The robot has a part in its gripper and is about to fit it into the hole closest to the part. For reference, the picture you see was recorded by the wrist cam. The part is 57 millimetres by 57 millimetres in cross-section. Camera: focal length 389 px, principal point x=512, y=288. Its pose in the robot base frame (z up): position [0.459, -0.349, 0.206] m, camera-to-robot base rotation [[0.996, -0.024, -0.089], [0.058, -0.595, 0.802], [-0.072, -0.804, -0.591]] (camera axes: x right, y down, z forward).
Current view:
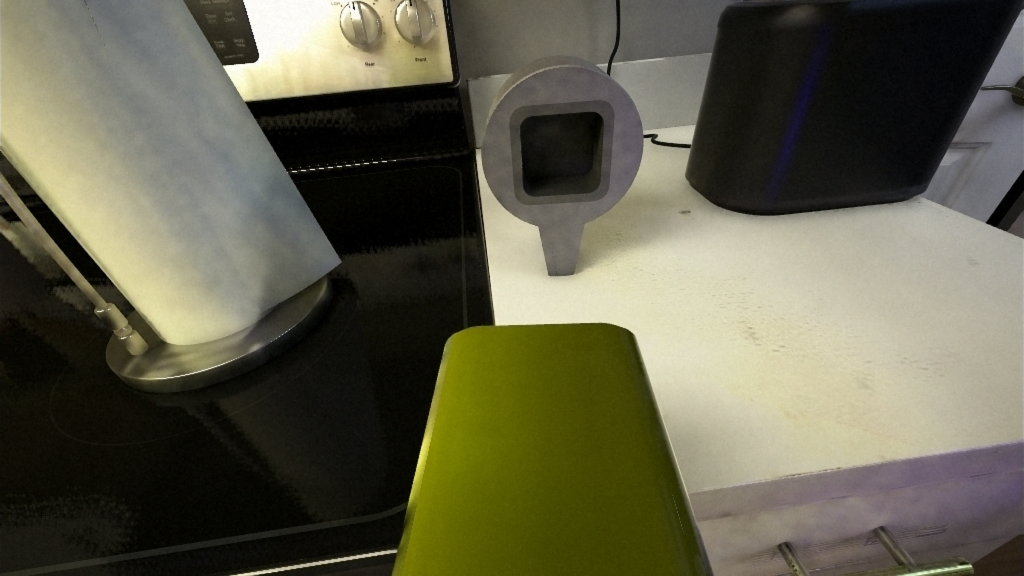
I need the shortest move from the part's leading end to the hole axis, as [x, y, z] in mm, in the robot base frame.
[24.9, 1.0, 6.4]
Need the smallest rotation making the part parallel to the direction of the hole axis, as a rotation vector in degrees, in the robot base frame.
[0, 0, 1]
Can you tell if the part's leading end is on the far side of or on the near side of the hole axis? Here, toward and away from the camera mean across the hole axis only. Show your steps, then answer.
Leading end at x=540, y=382, hole at x=561, y=156
Gap along the axis ≈ 208.6 mm
Pushed straight in, it lands at x=528, y=167
Its miss has a component of 3.9 px to the far side
Scale that way ≈ 1.3 px/mm
Offset = 3.9 / 1.3 = 3.0 mm
Answer: Far side
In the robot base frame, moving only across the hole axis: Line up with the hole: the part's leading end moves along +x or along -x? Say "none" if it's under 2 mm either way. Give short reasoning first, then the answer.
Move right ≈ 25.6 mm, along [0.99, 0.04, 0.13]
Move to the far side ≈ -3.0 mm, along [0.13, 0.01, -0.99]
x: 25.6 × 0.99 + -3.0 × 0.13 = 25.0 mm
Answer: +x
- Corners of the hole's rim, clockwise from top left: x=518, y=117, x=605, y=110, x=599, y=192, x=523, y=197
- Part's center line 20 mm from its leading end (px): x=543, y=436
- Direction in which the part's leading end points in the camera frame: [0.03, -0.60, 0.80]
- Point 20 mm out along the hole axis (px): x=563, y=166
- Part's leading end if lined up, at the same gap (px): x=618, y=366
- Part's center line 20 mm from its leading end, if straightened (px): x=543, y=436
